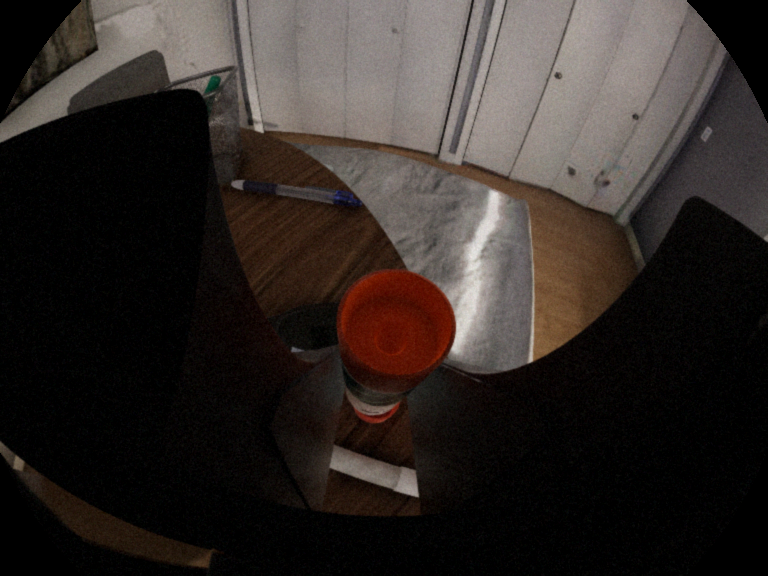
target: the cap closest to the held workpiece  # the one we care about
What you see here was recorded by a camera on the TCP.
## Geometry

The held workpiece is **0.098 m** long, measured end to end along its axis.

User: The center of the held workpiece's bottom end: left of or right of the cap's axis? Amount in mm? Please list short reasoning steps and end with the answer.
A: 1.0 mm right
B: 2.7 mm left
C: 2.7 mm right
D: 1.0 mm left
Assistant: Bottom at (371, 393), cap at (376, 396)
Gap along the axis ≈ 3.7 mm
Pushed straight in, it lands at (371, 394)
Its miss has a component of 5.0 px left
Scale that way ≈ 1.85 px/mm
Offset = 5.0 / 1.85 = 2.7 mm
=> B
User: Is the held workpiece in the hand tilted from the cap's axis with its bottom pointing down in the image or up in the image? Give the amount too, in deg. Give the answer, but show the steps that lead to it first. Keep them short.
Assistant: Bottom at (371, 393)
50 mm back along its center line: (379, 371)
If it were straight, that would be at (376, 370)
The difference has a component of 1.2 px down in the image
At about 2.61 px/mm, that's 1.2 / 2.61 = 0.5 mm
Its top leans asin(0.5 / 50) = 1° that way, so its bottom points up in the image
=> Up, 1°
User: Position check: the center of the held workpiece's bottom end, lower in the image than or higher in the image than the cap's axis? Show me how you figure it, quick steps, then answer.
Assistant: Bottom at (371, 393), cap at (376, 396)
Gap along the axis ≈ 3.7 mm
Pushed straight in, it lands at (371, 394)
Its miss has a component of 1.8 px up in the image
Scale that way ≈ 1.78 px/mm
Offset = 1.8 / 1.78 = 1.0 mm
=> Higher
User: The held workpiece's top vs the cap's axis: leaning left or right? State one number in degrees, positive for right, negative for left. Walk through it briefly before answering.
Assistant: Bottom at (371, 393)
50 mm back along its center line: (379, 371)
If it were straight, that would be at (376, 370)
The difference has a component of 2.5 px right
At about 2.73 px/mm, that's 2.5 / 2.73 = 0.9 mm
Its top leans asin(0.9 / 50) = 1° that way, so its bottom points left
=> 1
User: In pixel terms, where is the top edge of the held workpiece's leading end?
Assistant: (371, 372)
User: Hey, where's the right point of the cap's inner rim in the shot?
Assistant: (398, 396)
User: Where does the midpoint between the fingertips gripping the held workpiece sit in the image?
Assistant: (375, 354)
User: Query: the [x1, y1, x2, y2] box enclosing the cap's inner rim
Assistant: [353, 375, 398, 418]
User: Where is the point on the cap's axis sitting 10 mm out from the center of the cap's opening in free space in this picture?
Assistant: (377, 393)
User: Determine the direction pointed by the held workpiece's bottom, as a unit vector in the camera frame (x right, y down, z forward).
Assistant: [-0.10, 0.50, 0.86]
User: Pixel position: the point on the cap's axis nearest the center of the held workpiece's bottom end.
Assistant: (376, 395)
